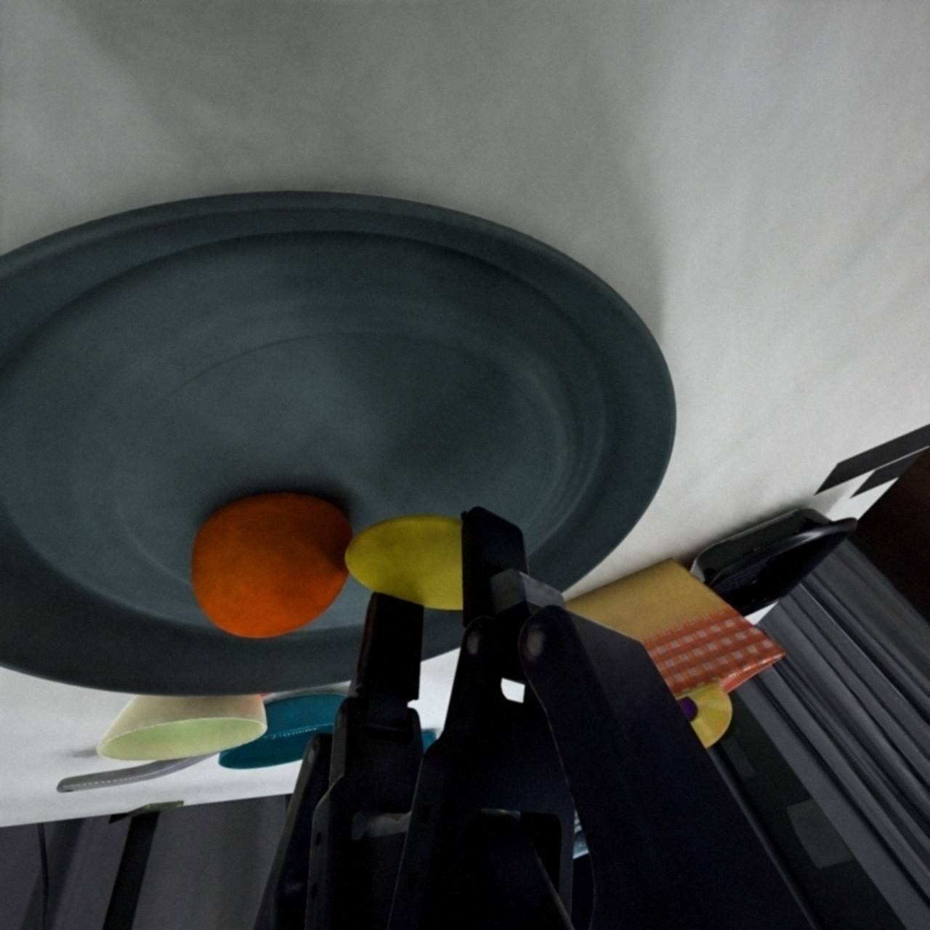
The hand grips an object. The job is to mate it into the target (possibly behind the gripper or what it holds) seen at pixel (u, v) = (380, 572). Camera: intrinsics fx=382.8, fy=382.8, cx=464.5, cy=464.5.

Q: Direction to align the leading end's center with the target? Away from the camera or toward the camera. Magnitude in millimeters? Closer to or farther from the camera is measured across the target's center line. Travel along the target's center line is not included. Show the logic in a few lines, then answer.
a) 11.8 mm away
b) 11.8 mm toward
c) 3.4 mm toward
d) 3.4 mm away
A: Leading end at (443, 564), target at (380, 572)
Gap along the axis ≈ 9.9 mm
Pushed straight in, it lands at (436, 542)
Its miss has a component of 15.5 px toward the camera
Scale that way ≈ 1.31 px/mm
Offset = 15.5 / 1.31 = 11.8 mm
Final answer: a
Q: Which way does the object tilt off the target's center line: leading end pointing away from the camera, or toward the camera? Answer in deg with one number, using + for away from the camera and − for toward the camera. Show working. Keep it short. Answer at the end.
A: If it were straight, the object would be seen about 62° from end-on
It's seen about 60° from end-on
Its rear end leans 62 - 60 = 2° toward the camera, so its leading end points away from the camera
Final answer: 2
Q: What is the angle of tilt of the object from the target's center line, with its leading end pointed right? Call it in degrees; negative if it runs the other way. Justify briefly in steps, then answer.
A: Leading end at (443, 564)
10 mm back along its center line: (442, 590)
If it were straight, that would be at (450, 589)
The difference has a component of 7.6 px left
At about 2.86 px/mm, that's 7.6 / 2.86 = 2.7 mm
Its rear end leans asin(2.7 / 10) = 16° that way, so its leading end points right
Final answer: 16
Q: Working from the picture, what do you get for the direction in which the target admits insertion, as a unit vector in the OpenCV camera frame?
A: [-0.28, -0.70, 0.65]
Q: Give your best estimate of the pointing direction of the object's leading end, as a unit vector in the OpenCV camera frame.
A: [-0.02, -0.71, 0.70]
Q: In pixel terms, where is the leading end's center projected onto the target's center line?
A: (383, 595)
